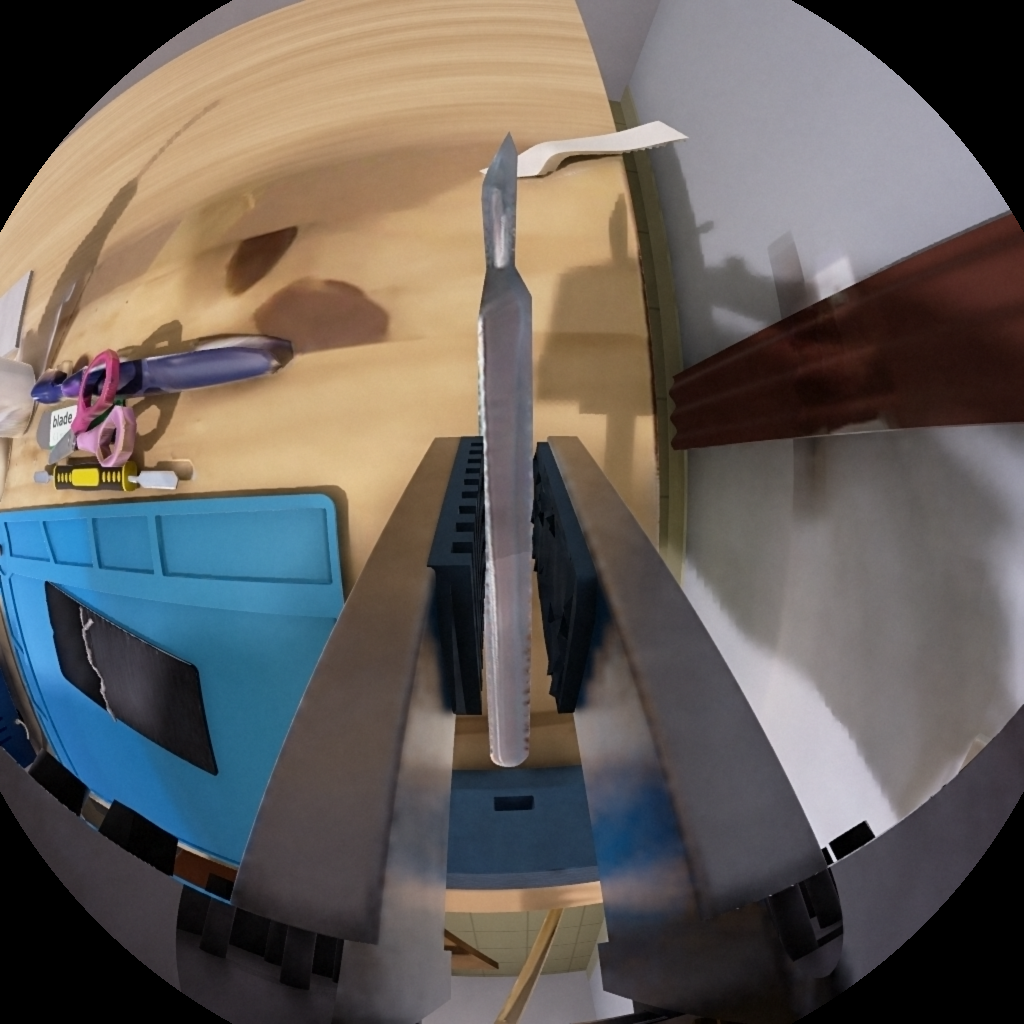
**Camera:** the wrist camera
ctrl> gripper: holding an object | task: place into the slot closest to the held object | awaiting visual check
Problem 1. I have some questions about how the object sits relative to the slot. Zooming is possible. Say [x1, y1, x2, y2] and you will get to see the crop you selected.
[410, 690, 580, 860]
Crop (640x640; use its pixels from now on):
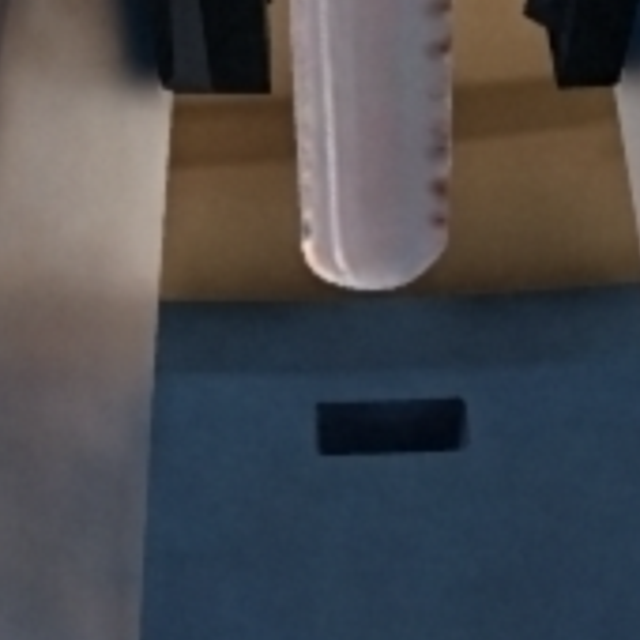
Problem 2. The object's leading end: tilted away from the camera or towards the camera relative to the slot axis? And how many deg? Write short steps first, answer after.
If it were straight, the object would be seen about 28° from end-on
It's seen about 42° from end-on
Its tail end leans 42 - 28 = 14° away from the camera, so its leading end points towards the camera
So: 14 deg towards
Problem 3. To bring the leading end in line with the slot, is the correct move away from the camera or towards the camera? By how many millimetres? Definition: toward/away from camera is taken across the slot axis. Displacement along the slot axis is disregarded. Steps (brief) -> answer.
Leading end at [370, 282], slot at [391, 426]
Gap along the axis ≈ 32.0 mm
Pushed straight in, it lands at [373, 443]
Its miss has a component of 16.9 px towards the camera
Scale that way ≈ 9.85 px/mm
Offset = 16.9 / 9.85 = 1.7 mm
So: 1.7 mm away
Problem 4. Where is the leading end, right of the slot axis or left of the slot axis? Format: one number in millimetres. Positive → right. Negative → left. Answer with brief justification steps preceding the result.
Leading end at [370, 282], slot at [391, 426]
Gap along the axis ≈ 32.0 mm
Pushed straight in, it lands at [373, 443]
Its miss has a component of 17.7 px left
Scale that way ≈ 11.66 px/mm
Offset = 17.7 / 11.66 = 1.5 mm
So: -1.5
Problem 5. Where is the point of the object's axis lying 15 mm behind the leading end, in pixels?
[368, 132]
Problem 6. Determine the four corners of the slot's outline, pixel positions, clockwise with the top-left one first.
[313, 402], [465, 396], [470, 449], [314, 455]
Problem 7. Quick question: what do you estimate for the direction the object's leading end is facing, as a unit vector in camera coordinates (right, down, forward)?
[0.01, 0.98, 0.20]
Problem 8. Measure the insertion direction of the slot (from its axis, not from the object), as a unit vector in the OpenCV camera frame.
[0.00, 0.90, 0.44]
